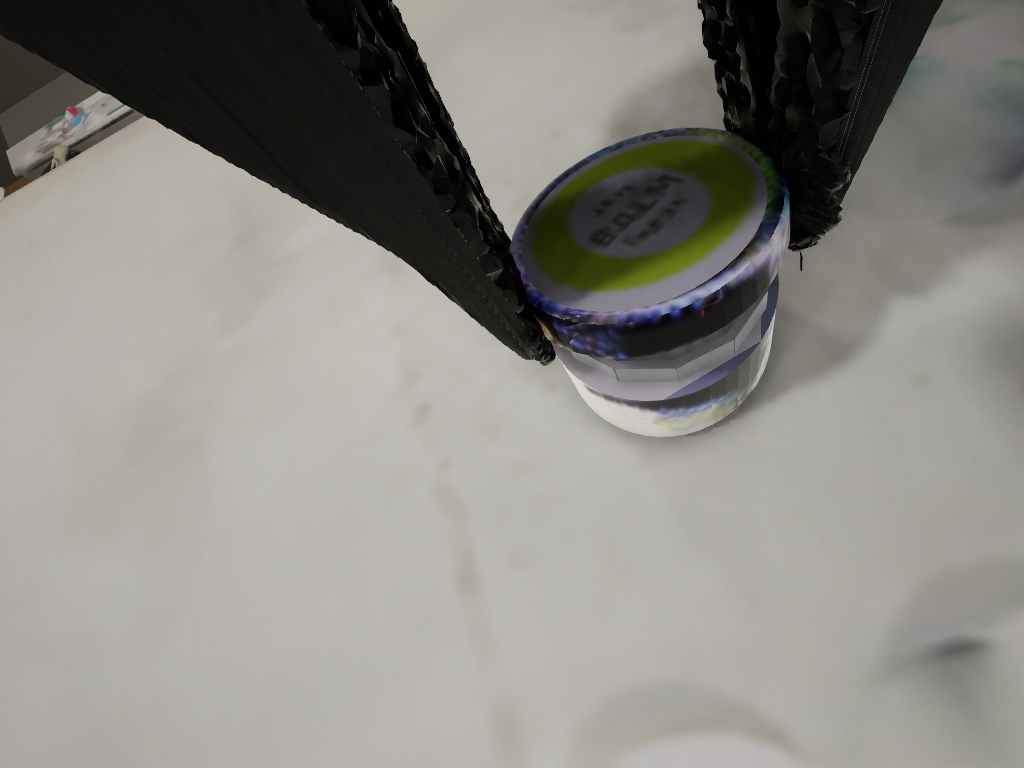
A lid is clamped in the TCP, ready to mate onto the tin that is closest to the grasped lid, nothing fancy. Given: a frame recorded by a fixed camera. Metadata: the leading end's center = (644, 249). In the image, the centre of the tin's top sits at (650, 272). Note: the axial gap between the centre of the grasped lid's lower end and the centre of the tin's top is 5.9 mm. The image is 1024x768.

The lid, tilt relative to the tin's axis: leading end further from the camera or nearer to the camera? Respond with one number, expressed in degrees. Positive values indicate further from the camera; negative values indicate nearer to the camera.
-10.9

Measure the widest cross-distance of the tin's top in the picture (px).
225

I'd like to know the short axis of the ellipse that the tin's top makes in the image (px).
177

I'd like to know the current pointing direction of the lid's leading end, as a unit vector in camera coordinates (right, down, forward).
[0.37, 0.56, 0.74]

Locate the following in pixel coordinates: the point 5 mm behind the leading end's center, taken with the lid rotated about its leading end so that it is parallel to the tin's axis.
(639, 227)

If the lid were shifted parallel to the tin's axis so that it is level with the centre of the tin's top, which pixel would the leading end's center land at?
(649, 271)
